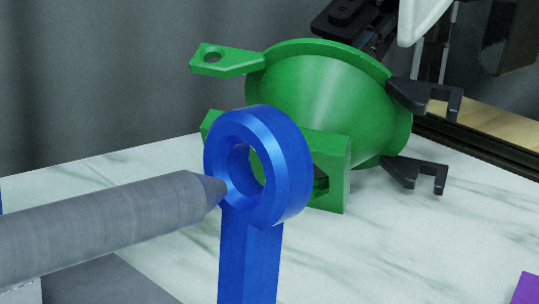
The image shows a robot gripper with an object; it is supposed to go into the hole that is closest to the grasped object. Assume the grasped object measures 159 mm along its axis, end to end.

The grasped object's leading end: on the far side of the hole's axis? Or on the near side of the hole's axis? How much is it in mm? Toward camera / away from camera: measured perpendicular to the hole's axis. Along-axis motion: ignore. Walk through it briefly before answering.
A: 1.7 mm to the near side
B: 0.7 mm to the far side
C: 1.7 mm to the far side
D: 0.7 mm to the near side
Leading end at [222, 187], hole at [237, 173]
Gap along the axis ≈ 4.1 mm
Pushed straight in, it lands at [235, 182]
Its miss has a component of 4.8 px to the far side
Scale that way ≈ 2.8 px/mm
Offset = 4.8 / 2.8 = 1.7 mm
Answer: C
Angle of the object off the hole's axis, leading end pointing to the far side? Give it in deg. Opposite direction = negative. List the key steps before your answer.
Leading end at [222, 187]
30 mm back along its center line: [100, 222]
If it were straight, that would be at [101, 229]
The difference has a component of 1.2 px to the near side
At about 2.53 px/mm, that's 1.2 / 2.53 = 0.5 mm
Its back end leans asin(0.5 / 30) = 1° that way, so its leading end points to the far side
Answer: 1
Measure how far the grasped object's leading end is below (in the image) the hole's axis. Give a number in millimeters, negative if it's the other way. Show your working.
Leading end at [222, 187], hole at [237, 173]
Gap along the axis ≈ 4.1 mm
Pushed straight in, it lands at [235, 182]
Its miss has a component of 8.3 px toward the bottom of the picture
Scale that way ≈ 4.44 px/mm
Offset = 8.3 / 4.44 = 1.9 mm
Answer: 1.9
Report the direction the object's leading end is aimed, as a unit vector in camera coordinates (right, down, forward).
[0.66, -0.19, 0.72]
